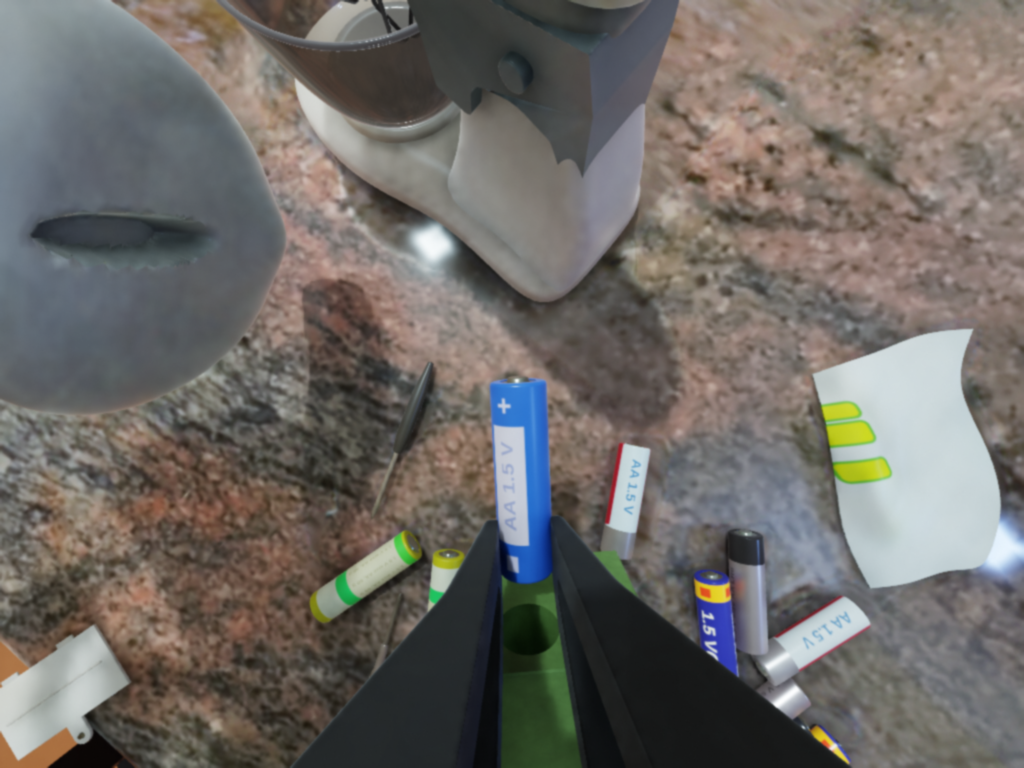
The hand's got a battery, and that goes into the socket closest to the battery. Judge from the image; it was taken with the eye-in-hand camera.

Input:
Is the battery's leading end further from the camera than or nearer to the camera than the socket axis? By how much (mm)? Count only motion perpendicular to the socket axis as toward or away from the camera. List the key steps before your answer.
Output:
Leading end at (526, 570), socket at (528, 627)
Gap along the axis ≈ 18.5 mm
Pushed straight in, it lands at (529, 629)
Its miss has a component of 1.5 px nearer to the camera
Scale that way ≈ 3.04 px/mm
Offset = 1.5 / 3.04 = 0.5 mm
Answer: nearer, 0.5 mm
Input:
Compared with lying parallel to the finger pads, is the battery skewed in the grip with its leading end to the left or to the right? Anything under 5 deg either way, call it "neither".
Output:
neither
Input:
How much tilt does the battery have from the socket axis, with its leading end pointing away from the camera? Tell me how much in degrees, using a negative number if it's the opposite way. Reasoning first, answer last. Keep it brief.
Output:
If it were straight, the battery would be seen about 52° from end-on
It's seen about 59° from end-on
Its tail end leans 59 - 52 = 7° further from the camera, so its leading end points nearer to the camera
Answer: -7
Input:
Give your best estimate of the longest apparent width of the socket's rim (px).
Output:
62 px
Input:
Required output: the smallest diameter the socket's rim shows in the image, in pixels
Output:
51 px
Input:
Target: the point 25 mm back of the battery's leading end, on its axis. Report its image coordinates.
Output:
(522, 476)
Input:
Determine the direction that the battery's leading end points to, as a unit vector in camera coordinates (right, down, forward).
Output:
[0.05, 0.99, 0.11]
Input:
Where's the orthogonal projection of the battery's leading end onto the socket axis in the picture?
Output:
(525, 568)
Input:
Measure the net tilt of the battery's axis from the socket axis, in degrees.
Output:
7 deg
